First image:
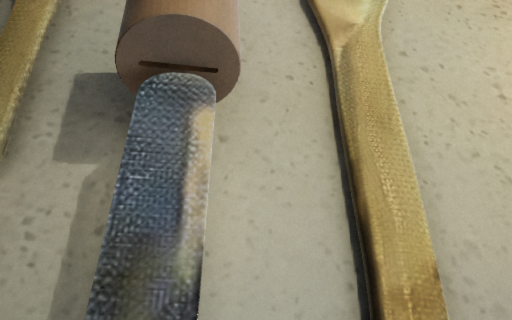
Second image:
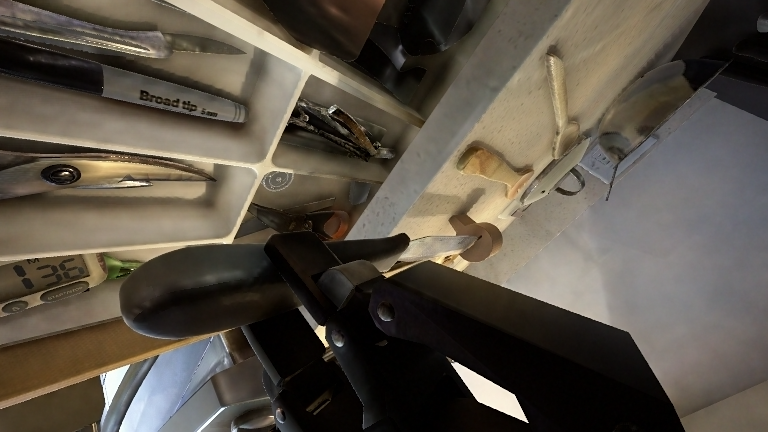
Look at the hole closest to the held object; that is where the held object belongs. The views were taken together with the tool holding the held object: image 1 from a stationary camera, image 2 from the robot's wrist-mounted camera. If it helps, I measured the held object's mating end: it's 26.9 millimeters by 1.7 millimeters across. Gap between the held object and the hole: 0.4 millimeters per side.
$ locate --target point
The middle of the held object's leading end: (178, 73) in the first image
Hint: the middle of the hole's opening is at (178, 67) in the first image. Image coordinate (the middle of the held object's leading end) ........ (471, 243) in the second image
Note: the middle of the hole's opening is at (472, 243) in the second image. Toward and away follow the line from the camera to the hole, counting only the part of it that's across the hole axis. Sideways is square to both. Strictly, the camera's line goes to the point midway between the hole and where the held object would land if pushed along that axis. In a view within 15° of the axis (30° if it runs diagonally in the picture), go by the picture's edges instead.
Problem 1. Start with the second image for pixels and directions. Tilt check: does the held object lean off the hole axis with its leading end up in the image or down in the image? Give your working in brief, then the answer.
Leading end at (471, 243)
50 mm back along its center line: (454, 247)
If it were straight, that would be at (454, 249)
The difference has a component of 2.6 px up in the image
At about 1.05 px/mm, that's 2.6 / 1.05 = 2.5 mm
Its tail end leans asin(2.5 / 50) = 3° that way, so its leading end points down in the image
So: Down

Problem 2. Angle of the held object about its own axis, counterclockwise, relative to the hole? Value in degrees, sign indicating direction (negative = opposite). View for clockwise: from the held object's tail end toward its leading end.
6

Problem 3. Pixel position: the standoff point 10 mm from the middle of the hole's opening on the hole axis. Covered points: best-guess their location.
(469, 244)

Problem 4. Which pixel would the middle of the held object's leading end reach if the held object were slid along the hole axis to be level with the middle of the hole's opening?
(472, 243)

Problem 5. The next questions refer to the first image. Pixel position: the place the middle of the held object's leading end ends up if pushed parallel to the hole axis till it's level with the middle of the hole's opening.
(179, 67)
